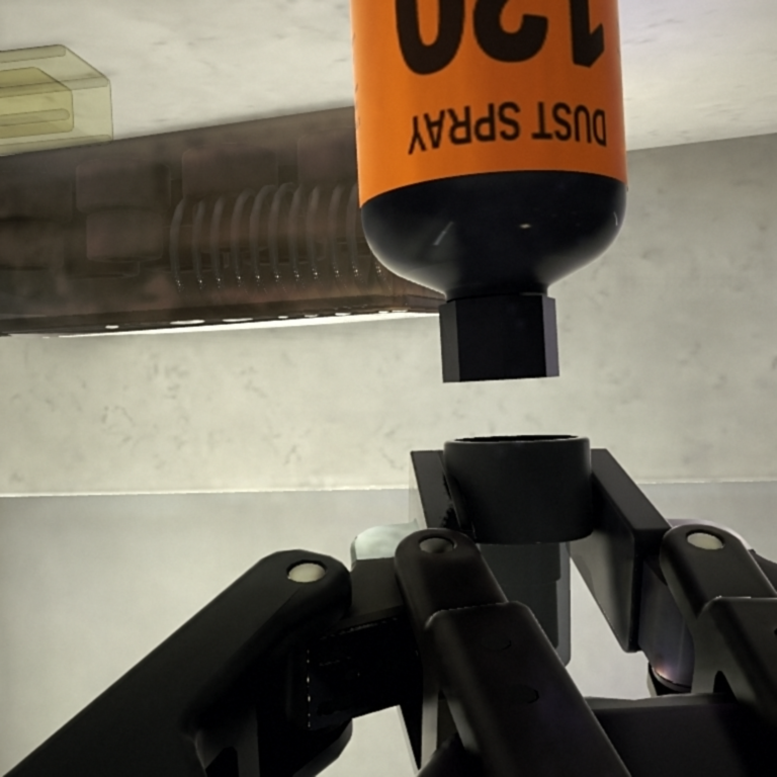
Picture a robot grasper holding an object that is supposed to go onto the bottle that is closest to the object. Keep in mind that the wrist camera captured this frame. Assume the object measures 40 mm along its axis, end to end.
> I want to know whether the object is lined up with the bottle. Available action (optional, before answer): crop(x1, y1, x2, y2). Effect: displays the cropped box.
crop(360, 290, 670, 600)
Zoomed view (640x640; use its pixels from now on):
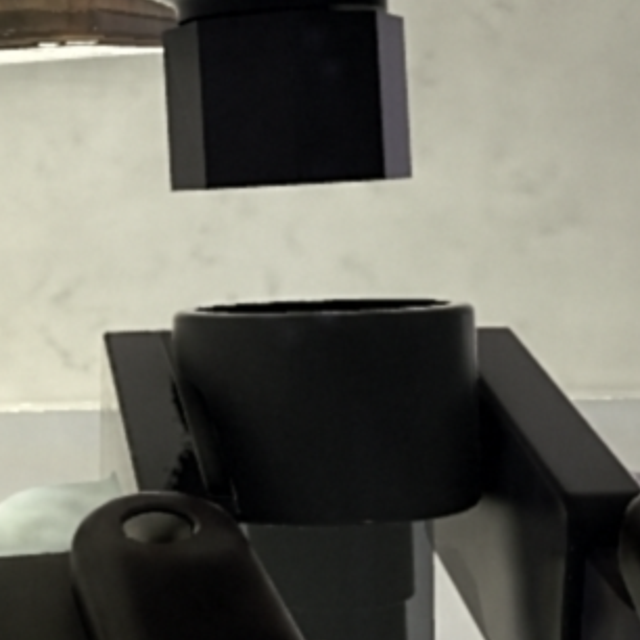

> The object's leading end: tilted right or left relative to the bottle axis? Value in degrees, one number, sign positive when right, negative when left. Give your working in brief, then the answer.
Leading end at [321, 305]
20 mm back along its center line: [330, 536]
If it were straight, that would be at [333, 535]
The difference has a component of 3.9 px left
At about 11.64 px/mm, that's 3.9 / 11.64 = 0.3 mm
Its back end leans asin(0.3 / 20) = 1° that way, so its leading end points right
=> 1

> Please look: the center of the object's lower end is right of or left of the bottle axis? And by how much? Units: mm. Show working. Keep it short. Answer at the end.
Leading end at [321, 305], bottle at [289, 185]
Gap along the axis ≈ 10.6 mm
Pushed straight on, it lands at [314, 183]
Its miss has a component of 25.5 px right
Scale that way ≈ 11.61 px/mm
Offset = 25.5 / 11.61 = 2.2 mm
=> right, 2.2 mm

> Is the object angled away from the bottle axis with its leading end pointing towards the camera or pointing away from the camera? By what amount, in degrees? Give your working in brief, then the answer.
Leading end at [321, 305]
20 mm back along its center line: [330, 536]
If it were straight, that would be at [333, 535]
The difference has a component of 1.1 px towards the camera
At about 2.29 px/mm, that's 1.1 / 2.29 = 0.5 mm
Its back end leans asin(0.5 / 20) = 1° that way, so its leading end points away from the camera
=> away, 1 degree
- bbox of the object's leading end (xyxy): [172, 297, 474, 314]
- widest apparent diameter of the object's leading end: 303 px
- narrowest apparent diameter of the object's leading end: 15 px
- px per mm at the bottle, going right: 11.6
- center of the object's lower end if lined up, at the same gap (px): [296, 306]
